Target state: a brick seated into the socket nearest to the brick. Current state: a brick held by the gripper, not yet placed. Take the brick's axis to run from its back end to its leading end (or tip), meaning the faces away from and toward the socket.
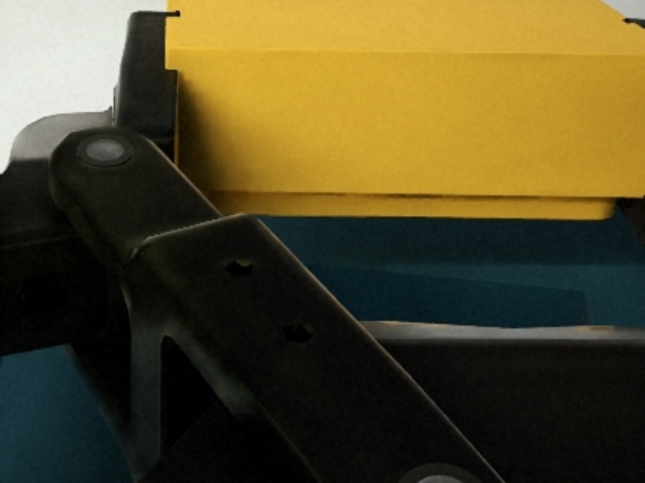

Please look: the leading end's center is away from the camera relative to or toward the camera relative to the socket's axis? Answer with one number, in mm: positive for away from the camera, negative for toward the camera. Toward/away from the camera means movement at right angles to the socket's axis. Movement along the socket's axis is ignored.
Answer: 10.4
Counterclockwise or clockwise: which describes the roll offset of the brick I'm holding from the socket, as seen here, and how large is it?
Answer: Counterclockwise, 9°.
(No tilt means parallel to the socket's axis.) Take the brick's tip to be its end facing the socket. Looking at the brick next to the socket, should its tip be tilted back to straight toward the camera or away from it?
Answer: Its tip should be tilted back away from the camera.
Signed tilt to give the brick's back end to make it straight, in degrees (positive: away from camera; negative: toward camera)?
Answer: -10°
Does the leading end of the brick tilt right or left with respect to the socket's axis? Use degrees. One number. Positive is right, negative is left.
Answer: 1
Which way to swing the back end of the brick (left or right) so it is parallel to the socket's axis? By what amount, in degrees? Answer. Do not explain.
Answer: Right, 1°
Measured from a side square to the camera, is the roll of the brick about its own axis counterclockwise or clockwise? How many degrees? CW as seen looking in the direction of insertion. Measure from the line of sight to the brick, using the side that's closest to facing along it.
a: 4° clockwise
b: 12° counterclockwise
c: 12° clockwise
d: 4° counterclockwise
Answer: b
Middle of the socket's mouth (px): [368, 335]
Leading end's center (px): [385, 181]
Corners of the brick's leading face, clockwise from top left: [182, 146], [558, 152], [621, 222], [183, 215]
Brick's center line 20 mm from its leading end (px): [398, 47]
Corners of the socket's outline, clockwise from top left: [169, 250], [583, 290], [617, 442], [129, 385]
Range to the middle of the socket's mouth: 17.0 cm
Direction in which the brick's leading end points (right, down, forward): [-0.01, 0.92, 0.39]
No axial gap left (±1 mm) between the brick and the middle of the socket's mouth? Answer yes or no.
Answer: No
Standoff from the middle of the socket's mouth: 20.4 mm
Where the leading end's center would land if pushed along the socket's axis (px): [371, 293]
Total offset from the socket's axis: 10.4 mm
